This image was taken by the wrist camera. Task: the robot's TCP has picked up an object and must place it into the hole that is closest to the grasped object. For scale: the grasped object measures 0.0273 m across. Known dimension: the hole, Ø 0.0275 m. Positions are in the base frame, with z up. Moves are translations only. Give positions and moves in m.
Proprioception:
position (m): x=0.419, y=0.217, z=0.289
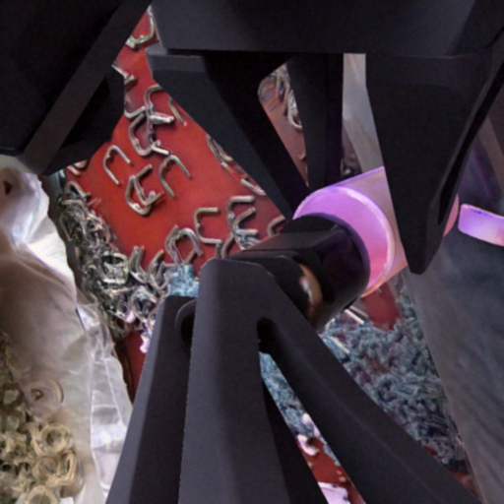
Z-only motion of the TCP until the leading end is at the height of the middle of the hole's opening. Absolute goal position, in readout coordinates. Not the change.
x=0.419, y=0.217, z=0.285

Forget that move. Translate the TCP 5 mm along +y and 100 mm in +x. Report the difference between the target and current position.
x=0.100, y=0.005, z=0.000
